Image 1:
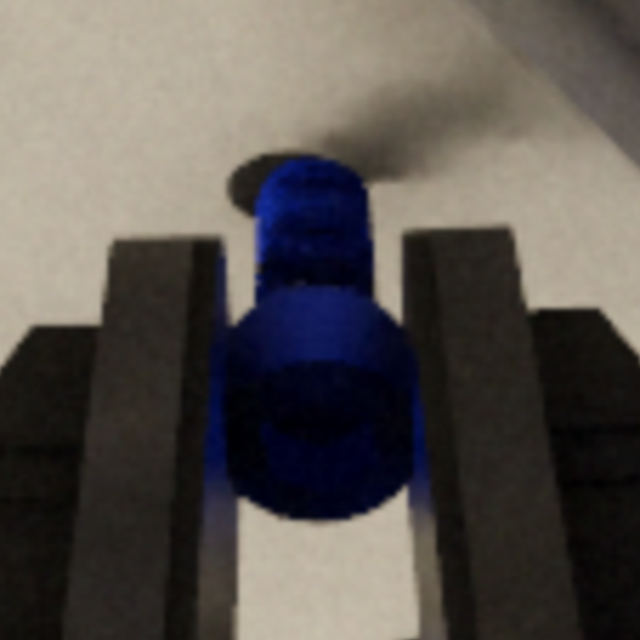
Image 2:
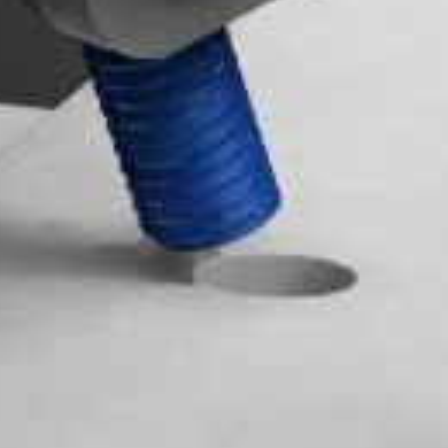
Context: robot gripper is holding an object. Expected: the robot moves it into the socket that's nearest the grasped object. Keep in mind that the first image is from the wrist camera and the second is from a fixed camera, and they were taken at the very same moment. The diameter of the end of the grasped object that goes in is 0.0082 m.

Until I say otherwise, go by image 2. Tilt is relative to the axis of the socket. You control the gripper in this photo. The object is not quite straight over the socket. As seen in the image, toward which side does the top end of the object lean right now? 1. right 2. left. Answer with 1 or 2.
2
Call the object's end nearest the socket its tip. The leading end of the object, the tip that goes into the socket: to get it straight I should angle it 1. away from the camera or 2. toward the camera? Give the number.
2
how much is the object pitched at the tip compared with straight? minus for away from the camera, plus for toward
-15.2°
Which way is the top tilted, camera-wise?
Toward the camera.
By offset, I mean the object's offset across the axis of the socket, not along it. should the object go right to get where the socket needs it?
yes
